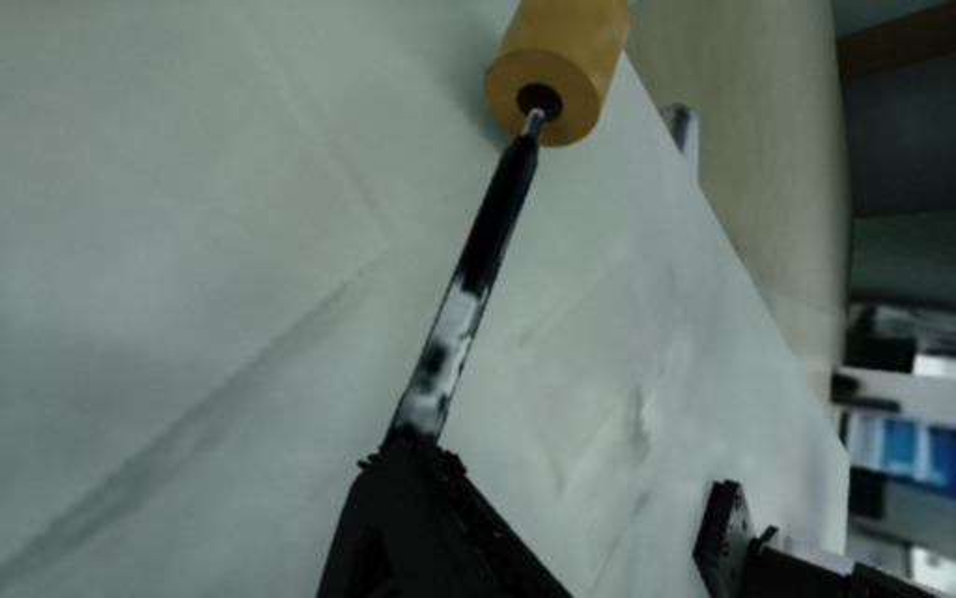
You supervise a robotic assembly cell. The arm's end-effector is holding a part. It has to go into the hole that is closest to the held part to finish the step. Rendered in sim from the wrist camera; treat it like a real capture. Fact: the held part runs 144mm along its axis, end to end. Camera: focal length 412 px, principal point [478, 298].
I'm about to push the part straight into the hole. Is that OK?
Yes. It's lined up and straight, so push it straight in.
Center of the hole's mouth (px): [539, 103]
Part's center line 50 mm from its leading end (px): [479, 264]
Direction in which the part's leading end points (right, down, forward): [0.33, -0.89, 0.32]
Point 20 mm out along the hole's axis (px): [518, 156]
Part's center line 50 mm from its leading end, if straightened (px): [476, 265]
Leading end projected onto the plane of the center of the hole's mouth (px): [543, 100]
